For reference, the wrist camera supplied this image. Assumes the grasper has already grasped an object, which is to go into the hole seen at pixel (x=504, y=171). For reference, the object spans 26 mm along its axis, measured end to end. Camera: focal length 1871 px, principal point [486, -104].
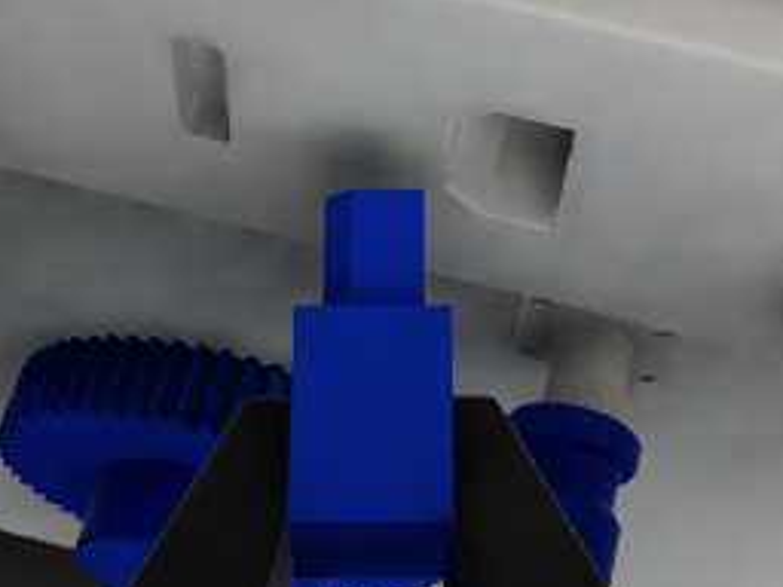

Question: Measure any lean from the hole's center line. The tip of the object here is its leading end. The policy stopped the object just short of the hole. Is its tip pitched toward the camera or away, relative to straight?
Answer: Its tip is pitched toward the camera.

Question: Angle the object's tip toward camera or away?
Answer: away

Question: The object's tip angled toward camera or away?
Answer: toward

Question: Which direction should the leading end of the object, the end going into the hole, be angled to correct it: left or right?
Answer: right

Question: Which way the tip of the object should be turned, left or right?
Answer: It should be turned to the right.

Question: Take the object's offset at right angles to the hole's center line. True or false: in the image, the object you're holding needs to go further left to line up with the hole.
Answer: False
